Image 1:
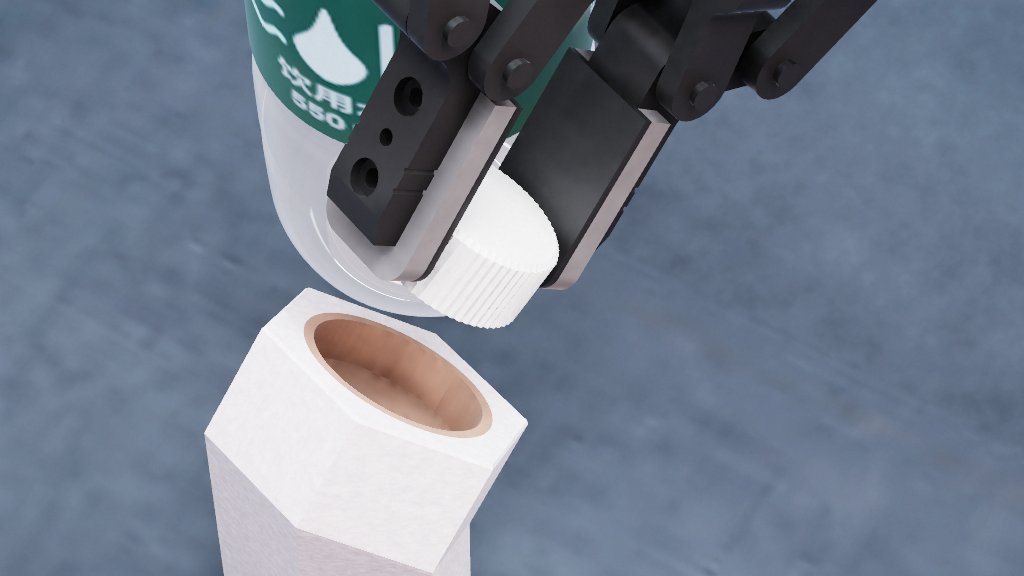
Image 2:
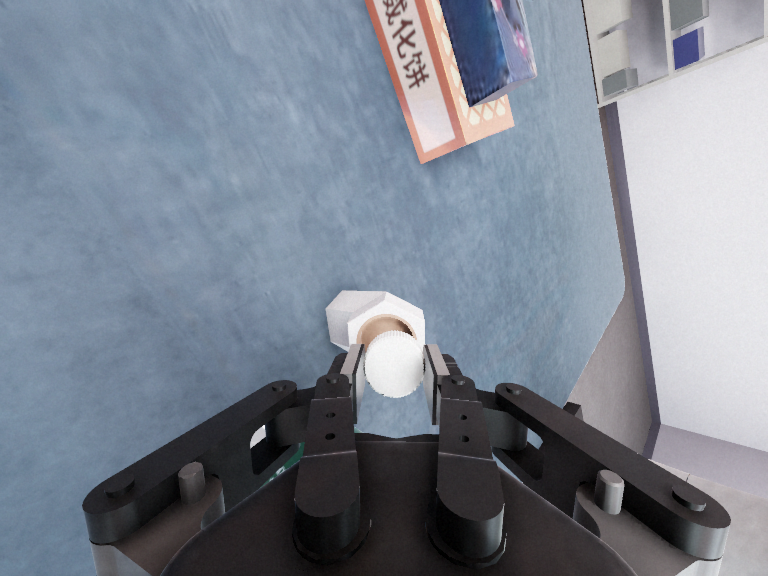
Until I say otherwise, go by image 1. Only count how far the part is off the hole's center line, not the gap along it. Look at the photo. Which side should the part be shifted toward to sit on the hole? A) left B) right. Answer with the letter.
B
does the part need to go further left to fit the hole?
no
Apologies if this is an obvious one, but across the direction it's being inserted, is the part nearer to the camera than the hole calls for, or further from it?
nearer
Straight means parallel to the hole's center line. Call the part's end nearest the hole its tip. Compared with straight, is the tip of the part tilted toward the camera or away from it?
The tip is tilted 7° away from the camera.
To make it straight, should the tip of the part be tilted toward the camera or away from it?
The tip should be tilted 7° toward the camera.
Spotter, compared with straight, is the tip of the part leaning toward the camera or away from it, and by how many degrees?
Away from the camera, 7°
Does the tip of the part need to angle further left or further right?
Further right
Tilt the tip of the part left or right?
Right
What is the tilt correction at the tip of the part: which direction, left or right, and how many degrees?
Right, 7°
